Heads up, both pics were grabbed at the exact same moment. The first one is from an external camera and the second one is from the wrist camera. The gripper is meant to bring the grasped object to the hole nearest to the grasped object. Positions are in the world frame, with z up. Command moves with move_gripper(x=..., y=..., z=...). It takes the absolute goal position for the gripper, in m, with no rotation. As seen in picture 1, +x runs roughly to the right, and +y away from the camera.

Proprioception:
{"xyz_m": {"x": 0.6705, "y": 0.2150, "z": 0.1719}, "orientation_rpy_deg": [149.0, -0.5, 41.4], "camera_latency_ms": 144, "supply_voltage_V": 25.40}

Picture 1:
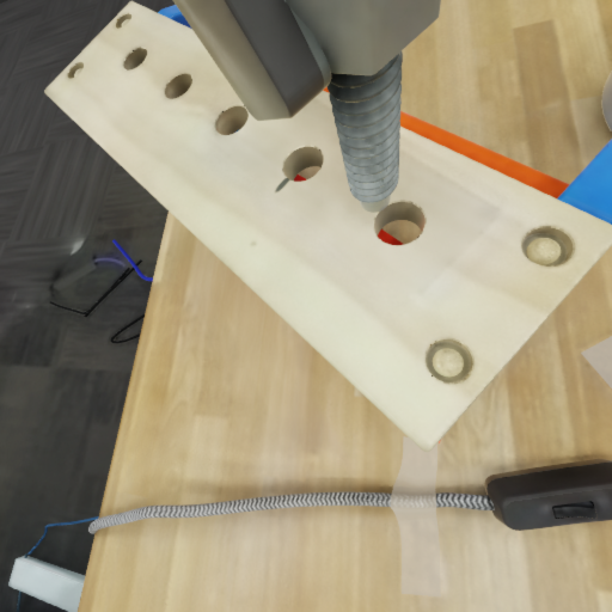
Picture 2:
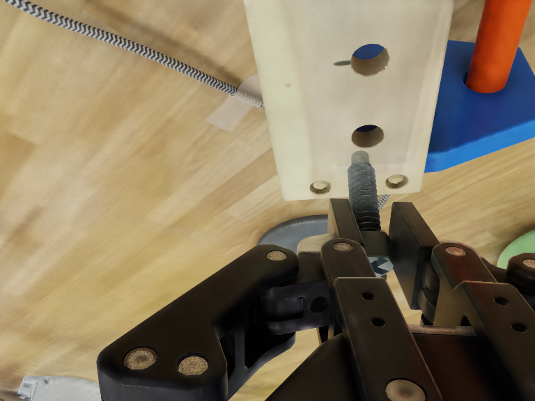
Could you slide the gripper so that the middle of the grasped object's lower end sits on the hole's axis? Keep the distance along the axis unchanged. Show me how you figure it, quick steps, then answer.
Now at {"x": 0.6705, "y": 0.2150, "z": 0.1719}
Move by {"x": 0.0056, "y": 0.0014, "z": 0.0000}
x: 0.6705 + 0.0056 = 0.6761
y: 0.2150 + 0.0014 = 0.2164
z: 0.1719 + 0.0000 = 0.1719
Final answer: move_gripper(x=0.6761, y=0.2164, z=0.1719)
